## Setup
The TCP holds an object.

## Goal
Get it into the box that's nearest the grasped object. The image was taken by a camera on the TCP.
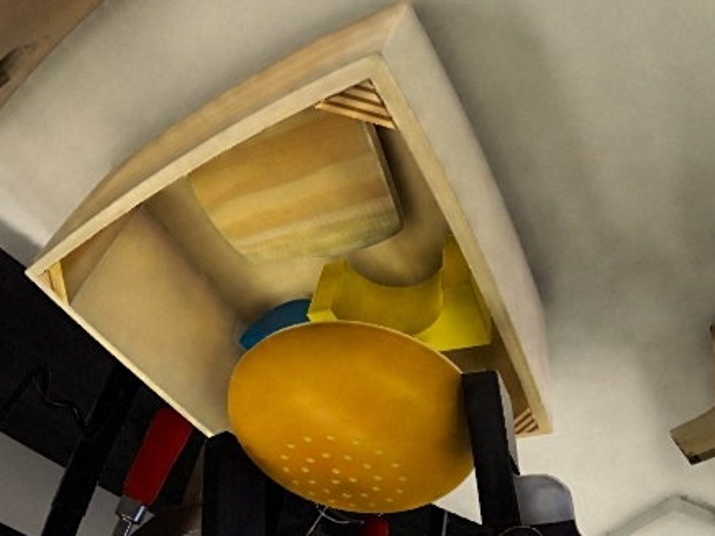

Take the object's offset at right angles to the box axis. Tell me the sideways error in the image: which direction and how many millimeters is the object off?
Right, 24.6 mm
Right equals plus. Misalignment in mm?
24.6 mm
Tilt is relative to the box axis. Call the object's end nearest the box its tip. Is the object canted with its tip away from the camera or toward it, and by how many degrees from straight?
Tip away from the camera, 4°
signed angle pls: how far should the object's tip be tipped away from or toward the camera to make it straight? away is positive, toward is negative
-4°
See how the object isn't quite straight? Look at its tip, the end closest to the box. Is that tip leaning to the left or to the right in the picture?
Right
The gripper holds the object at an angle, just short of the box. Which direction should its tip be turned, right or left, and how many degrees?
Left, 2 degrees
